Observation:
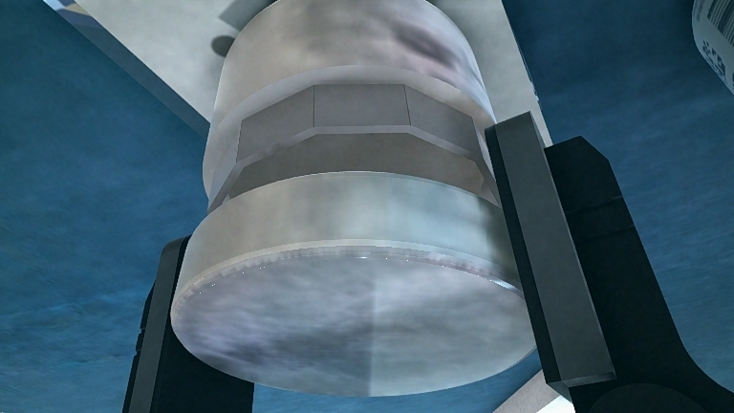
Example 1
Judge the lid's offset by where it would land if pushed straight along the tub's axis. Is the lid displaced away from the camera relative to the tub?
Yes
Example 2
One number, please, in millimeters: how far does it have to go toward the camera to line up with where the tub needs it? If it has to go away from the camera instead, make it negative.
+3.2 mm
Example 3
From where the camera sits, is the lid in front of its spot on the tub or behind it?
behind
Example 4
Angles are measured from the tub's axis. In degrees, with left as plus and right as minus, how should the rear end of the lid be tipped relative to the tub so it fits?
-4°
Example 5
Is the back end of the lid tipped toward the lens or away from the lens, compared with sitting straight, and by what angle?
Away from the lens, 2°
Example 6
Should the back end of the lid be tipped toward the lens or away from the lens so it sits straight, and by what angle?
Toward the lens, 2°
